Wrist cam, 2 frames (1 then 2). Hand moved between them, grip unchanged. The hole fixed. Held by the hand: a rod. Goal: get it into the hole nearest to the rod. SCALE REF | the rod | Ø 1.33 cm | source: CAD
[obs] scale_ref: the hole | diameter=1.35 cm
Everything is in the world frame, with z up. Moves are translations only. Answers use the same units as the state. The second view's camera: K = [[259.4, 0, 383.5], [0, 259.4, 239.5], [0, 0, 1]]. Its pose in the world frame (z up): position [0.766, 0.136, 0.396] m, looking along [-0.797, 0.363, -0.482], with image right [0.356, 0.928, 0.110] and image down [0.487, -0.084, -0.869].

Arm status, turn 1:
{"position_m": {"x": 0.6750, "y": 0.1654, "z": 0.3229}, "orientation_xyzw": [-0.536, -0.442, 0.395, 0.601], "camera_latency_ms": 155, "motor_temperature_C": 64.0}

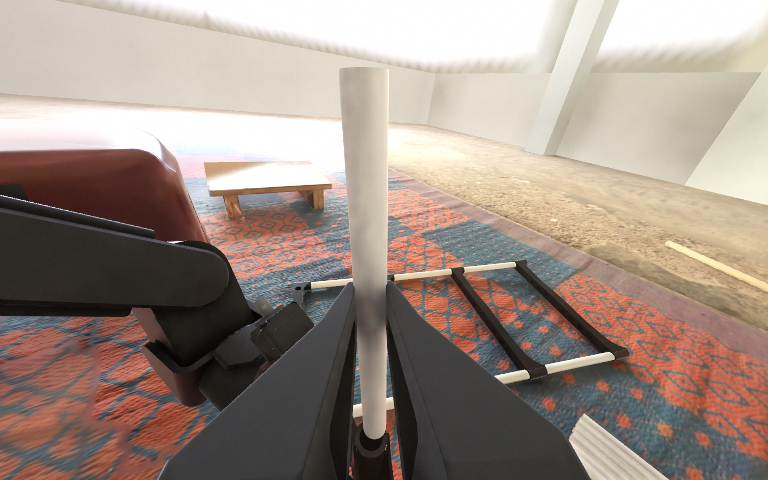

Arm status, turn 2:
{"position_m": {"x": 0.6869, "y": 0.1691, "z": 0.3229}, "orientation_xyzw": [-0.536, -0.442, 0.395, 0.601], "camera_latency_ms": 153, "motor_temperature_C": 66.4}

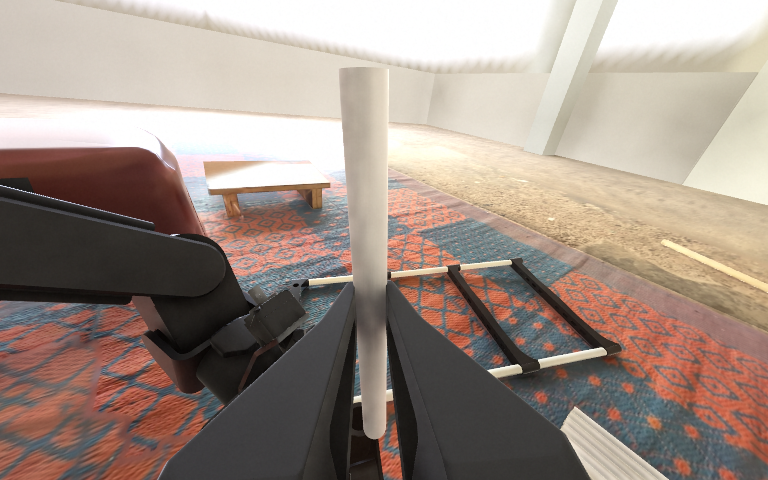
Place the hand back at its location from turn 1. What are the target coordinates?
{"x": 0.6750, "y": 0.1654, "z": 0.3229}
